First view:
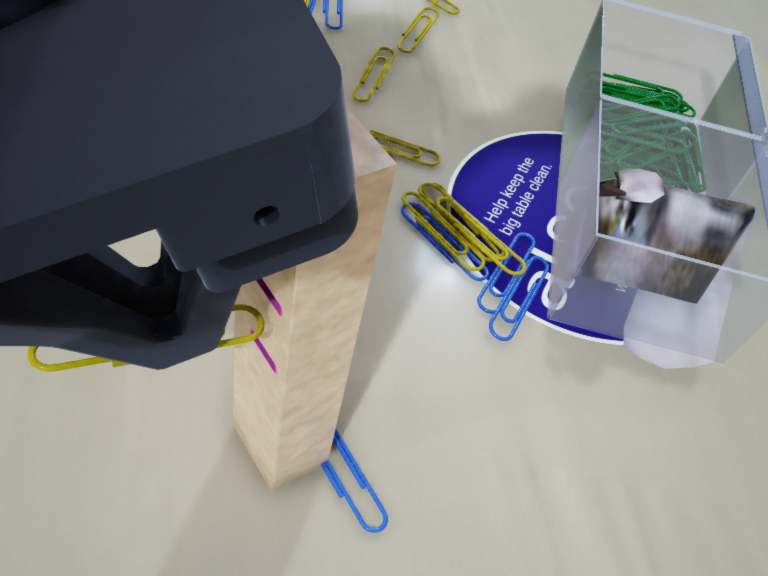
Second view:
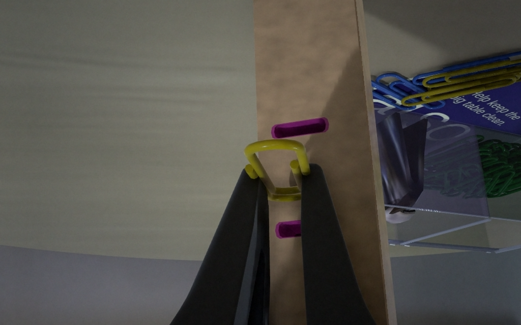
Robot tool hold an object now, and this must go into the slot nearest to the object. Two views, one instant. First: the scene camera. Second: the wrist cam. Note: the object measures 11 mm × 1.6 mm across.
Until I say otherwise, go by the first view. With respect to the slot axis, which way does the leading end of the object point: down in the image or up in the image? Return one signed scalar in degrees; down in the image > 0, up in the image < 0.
12
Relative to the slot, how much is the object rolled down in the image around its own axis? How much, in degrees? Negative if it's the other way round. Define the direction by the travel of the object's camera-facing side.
0
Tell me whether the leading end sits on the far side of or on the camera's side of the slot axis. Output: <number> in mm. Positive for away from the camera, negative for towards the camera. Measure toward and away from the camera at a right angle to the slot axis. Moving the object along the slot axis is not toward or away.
4.3
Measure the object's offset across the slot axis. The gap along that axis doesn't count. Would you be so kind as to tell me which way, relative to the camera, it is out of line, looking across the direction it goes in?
Away from the camera
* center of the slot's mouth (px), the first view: (267, 291)
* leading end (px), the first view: (263, 319)
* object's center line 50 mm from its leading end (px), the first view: (30, 359)
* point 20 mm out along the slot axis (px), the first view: (185, 323)
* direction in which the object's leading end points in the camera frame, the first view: [0.88, -0.15, 0.45]
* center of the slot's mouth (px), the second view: (305, 227)
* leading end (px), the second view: (291, 198)
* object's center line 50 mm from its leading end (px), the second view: (266, 144)
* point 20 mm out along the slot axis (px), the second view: (281, 207)
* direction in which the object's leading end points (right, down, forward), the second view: [0.13, 0.22, 0.97]
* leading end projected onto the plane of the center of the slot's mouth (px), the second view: (293, 200)
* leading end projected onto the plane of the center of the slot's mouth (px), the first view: (270, 316)
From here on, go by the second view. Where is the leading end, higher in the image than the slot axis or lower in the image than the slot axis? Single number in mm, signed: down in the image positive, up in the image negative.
-6.6
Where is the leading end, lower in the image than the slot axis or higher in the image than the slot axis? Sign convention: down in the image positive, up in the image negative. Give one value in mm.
-6.6
